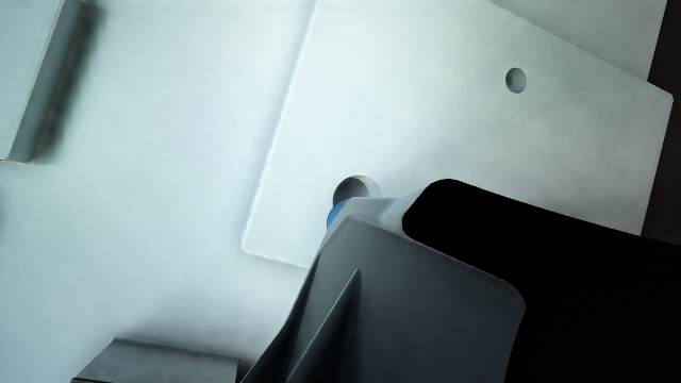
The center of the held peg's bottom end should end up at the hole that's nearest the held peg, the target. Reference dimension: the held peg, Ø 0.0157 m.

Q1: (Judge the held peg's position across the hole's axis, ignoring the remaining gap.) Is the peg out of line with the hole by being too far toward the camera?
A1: Yes
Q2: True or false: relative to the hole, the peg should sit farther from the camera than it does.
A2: True
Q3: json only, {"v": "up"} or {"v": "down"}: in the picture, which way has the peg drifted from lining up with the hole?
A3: {"v": "down"}
